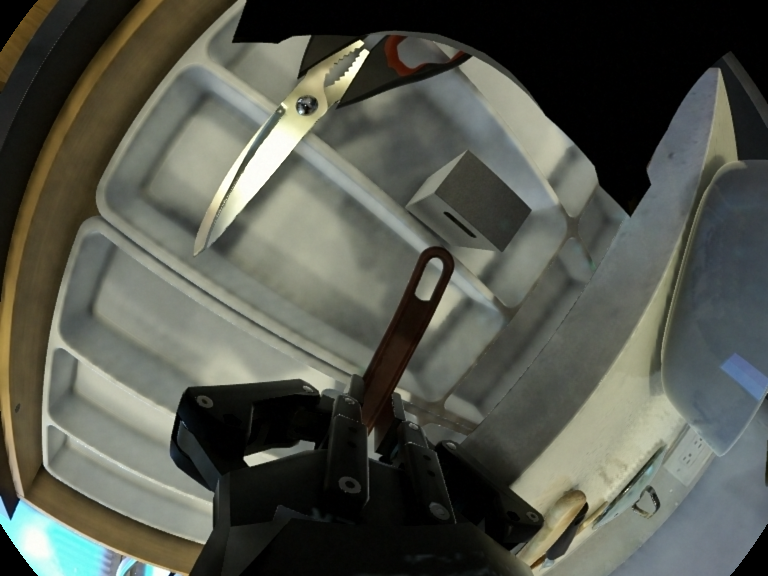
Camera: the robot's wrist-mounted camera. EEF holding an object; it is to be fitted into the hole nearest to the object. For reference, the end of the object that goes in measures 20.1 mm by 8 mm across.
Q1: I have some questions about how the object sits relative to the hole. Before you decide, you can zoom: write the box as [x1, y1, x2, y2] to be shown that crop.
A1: [310, 150, 530, 370]
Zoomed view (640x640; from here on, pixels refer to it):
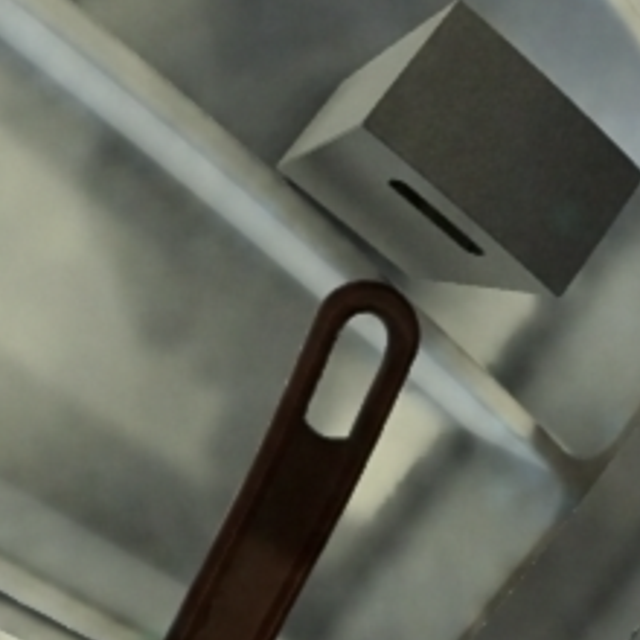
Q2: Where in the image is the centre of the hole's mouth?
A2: (436,217)
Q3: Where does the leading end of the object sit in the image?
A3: (388,284)
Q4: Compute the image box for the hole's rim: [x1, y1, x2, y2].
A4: [383, 177, 490, 256]
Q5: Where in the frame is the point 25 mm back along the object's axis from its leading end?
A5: (331,409)
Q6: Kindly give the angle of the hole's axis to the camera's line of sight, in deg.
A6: 77°
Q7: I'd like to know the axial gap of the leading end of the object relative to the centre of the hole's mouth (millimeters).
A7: 14.2 mm
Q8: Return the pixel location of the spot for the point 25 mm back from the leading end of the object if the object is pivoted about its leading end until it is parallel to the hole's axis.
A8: (305,394)
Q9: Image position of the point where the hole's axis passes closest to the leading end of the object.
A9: (389,280)
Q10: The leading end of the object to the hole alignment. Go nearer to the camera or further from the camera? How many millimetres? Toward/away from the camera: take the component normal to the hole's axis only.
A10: Unclear from this view: somewhere between 8.0 mm nearer and 2.0 mm further. I'd look again from closer, or from another side.
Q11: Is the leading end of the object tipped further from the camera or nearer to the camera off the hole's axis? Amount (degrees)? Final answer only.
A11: 0°
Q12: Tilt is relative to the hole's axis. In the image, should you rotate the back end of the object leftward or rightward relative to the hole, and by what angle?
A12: Leftward, 13°
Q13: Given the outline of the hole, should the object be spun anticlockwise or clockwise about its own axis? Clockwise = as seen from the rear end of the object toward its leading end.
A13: Clockwise
